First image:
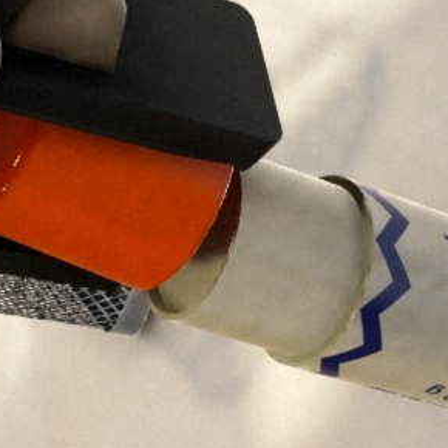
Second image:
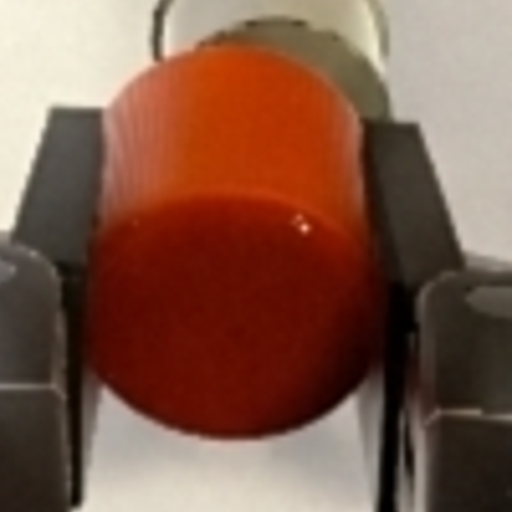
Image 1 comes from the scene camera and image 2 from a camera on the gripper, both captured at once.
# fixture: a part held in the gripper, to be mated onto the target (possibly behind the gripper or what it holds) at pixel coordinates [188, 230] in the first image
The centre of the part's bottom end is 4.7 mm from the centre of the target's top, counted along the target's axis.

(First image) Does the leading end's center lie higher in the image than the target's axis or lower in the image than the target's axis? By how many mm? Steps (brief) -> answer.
Leading end at (176, 188), target at (188, 230)
Gap along the axis ≈ 4.7 mm
Pushed straight on, it lands at (207, 198)
Its miss has a component of 36.0 px up in the image
Scale that way ≈ 7.87 px/mm
Offset = 36.0 / 7.87 = 4.6 mm
=> Higher, 4.6 mm
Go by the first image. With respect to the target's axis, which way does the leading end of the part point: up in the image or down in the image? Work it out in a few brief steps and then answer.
Leading end at (176, 188)
20 mm back along its center line: (35, 127)
If it were straight, that would be at (33, 140)
The difference has a component of 13.1 px up in the image
At about 8.44 px/mm, that's 13.1 / 8.44 = 1.6 mm
Its back end leans asin(1.6 / 20) = 5° that way, so its leading end points down in the image
=> Down
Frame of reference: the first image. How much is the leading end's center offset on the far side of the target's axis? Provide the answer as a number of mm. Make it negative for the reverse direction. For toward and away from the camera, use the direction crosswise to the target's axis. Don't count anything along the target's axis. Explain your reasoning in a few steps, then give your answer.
The first image: leading end at (176, 188), target at (188, 230)
The second image: leading end at (229, 163), target at (275, 123)
Let g be the gap along the axis, d the offset away from the first image's camera, and s the offset downward in the first image
s ≈ -4.6 mm
In the first image it looks 3.1 mm out along the axis: 0.88 g + 0.48 d + 0.01 s = 3.1
In the second image it looks -4.8 mm across the axis (right is positive): 0.67 d + 0.74 s = -4.8
Solving: g = 4.7 mm, d = -2.1 mm
=> -2.1
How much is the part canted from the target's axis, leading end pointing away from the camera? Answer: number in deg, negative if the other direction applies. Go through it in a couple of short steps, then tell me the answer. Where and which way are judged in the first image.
If it were straight, the part would be seen about 62° from end-on
It's seen about 65° from end-on
Its back end leans 65 - 62 = 3° away from the camera, so its leading end points towards the camera
=> -3
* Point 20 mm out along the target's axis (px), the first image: (50, 186)
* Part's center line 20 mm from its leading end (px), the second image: (227, 294)
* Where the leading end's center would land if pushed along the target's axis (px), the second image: (229, 140)
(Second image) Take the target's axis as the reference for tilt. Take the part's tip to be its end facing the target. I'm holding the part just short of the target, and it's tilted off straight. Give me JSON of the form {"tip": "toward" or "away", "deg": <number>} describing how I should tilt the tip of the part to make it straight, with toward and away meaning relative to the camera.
{"tip": "away", "deg": 5}
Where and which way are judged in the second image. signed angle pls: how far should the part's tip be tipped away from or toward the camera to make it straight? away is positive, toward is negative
+5°
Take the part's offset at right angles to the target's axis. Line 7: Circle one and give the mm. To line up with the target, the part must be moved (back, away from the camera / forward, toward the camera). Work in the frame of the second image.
Forward, toward the camera, 1.7 mm
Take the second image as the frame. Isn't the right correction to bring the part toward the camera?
Yes
